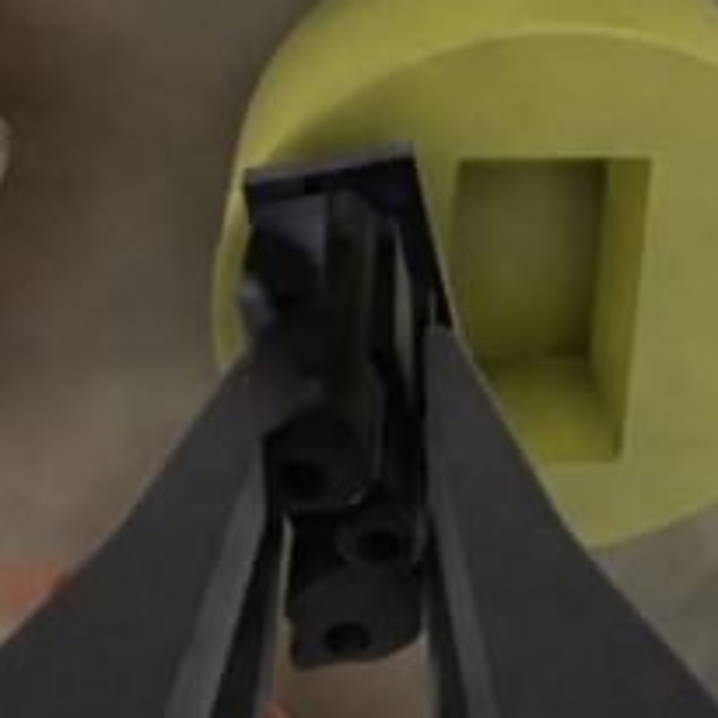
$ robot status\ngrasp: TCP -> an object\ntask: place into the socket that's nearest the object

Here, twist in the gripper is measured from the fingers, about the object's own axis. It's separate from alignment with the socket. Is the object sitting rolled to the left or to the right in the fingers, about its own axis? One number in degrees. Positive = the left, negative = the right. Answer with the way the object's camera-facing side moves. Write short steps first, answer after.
Across its leading end, its midline runs from (282,318) to (449,288)
Square in the fingers, that would run from (280,304) to (450,302)
So it's rolled about 12° to the left
Answer: 12
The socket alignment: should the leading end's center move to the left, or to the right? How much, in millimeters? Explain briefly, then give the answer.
Leading end at (365,303), socket at (541,320)
Gap along the axis ≈ 1.1 mm
Pushed straight in, it lands at (365,296)
Its miss has a component of 171.5 px to the left
Scale that way ≈ 8.92 px/mm
Offset = 171.5 / 8.92 = 19.2 mm
Answer: 19.2 mm right
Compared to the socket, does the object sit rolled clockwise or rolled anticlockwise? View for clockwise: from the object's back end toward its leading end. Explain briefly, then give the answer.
Across its leading end, its midline runs from (282,318) to (449,288)
Matched to the socket, that would run from (280,304) to (450,302)
So it's rolled about 12° anticlockwise
Answer: Anticlockwise
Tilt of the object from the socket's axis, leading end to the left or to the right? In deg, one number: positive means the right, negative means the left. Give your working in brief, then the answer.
Leading end at (365,303)
20 mm back along its center line: (367,469)
If it were straight, that would be at (367,467)
The difference has a component of 0.1 px to the right
At about 10.99 px/mm, that's 0.1 / 10.99 = 0.0 mm
Its back end leans asin(0.0 / 20) = 0° that way
Answer: 0
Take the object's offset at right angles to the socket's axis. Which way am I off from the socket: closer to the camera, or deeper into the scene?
Closer to the camera.
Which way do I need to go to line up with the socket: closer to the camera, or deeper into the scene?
Deeper into the scene.
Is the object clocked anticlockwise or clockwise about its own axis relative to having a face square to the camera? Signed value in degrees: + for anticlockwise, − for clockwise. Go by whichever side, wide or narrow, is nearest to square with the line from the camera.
11
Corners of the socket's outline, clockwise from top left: (452,158), (654,157), (620,462), (440,465)
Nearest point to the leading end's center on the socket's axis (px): (543,328)
